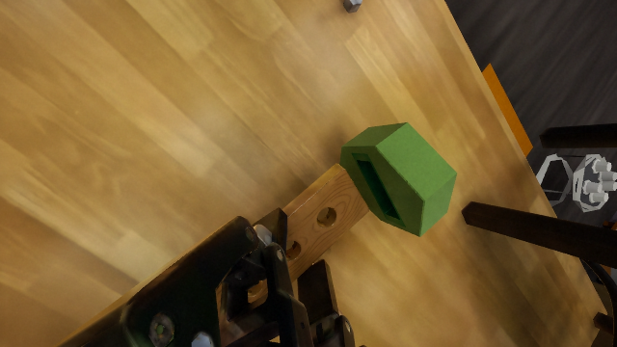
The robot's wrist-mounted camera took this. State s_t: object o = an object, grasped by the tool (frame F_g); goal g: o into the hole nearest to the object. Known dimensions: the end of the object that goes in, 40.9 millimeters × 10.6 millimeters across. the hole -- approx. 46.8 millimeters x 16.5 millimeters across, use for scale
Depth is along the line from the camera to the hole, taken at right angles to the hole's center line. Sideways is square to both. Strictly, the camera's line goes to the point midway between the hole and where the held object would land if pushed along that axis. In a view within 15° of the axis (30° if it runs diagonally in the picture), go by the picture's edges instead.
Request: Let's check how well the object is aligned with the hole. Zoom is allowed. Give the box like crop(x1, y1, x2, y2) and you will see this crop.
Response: crop(140, 7, 480, 347)
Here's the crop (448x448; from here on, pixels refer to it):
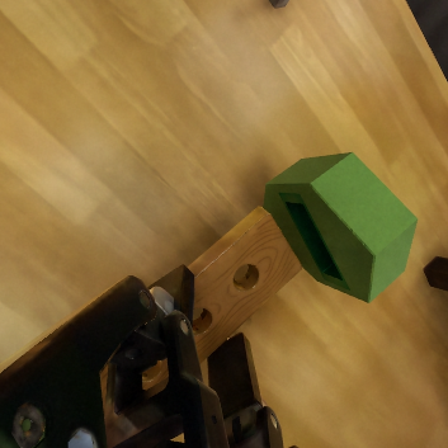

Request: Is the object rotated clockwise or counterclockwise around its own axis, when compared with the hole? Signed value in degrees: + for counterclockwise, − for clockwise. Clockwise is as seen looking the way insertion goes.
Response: -13

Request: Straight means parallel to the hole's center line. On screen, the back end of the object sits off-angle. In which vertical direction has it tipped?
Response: Down

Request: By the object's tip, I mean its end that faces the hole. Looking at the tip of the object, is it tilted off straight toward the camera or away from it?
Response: Toward

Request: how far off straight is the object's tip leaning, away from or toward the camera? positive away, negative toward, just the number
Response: -6°

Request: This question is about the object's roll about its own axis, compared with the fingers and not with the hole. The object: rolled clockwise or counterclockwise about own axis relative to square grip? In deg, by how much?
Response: 9° clockwise

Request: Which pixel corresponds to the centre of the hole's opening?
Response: (314, 241)

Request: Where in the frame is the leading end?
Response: (283, 236)

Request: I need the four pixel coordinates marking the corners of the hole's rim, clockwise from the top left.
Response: (285, 201), (303, 203), (343, 280), (322, 272)

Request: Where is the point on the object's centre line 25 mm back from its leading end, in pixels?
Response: (247, 269)

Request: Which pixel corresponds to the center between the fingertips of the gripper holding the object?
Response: (200, 311)

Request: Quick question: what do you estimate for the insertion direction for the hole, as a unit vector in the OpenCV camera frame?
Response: [0.79, -0.56, 0.25]

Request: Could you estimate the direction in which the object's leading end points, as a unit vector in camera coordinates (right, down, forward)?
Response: [0.75, -0.64, 0.16]

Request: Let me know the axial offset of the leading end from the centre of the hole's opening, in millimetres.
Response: 11

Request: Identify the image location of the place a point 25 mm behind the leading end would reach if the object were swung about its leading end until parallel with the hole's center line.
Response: (245, 265)

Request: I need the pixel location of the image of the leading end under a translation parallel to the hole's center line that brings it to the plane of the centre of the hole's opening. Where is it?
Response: (300, 223)
